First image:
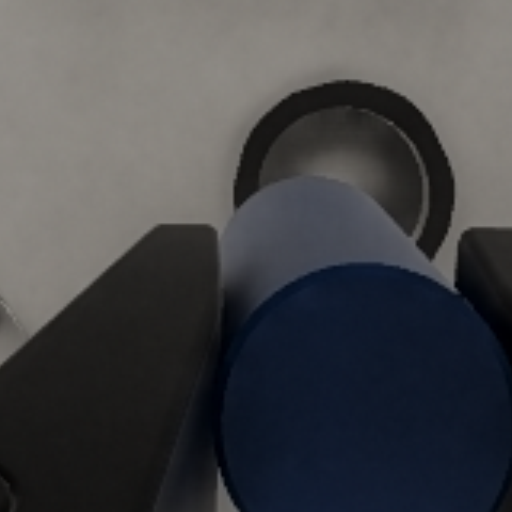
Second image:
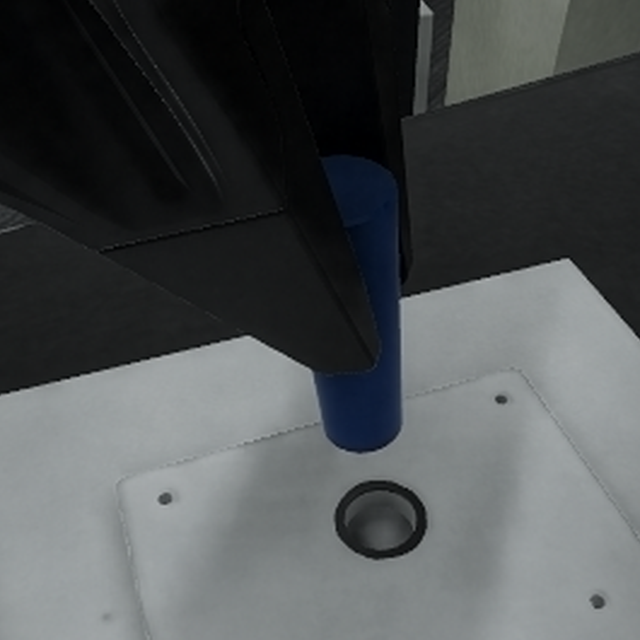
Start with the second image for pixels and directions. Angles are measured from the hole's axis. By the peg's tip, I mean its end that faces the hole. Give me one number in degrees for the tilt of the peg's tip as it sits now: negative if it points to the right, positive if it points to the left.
-4°

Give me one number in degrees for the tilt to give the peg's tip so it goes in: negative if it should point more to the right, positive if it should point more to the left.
+4°

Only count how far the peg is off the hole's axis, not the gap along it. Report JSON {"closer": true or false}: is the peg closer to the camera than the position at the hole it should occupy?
{"closer": false}

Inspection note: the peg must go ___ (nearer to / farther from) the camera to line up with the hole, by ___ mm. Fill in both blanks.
Nearer to, 5.0 mm

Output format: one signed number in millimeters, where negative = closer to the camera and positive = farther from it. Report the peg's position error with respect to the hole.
5.0

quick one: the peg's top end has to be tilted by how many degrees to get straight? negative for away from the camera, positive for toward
-2°

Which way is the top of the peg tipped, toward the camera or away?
toward

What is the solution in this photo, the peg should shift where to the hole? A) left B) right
B

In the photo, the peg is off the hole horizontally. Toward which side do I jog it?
The right side
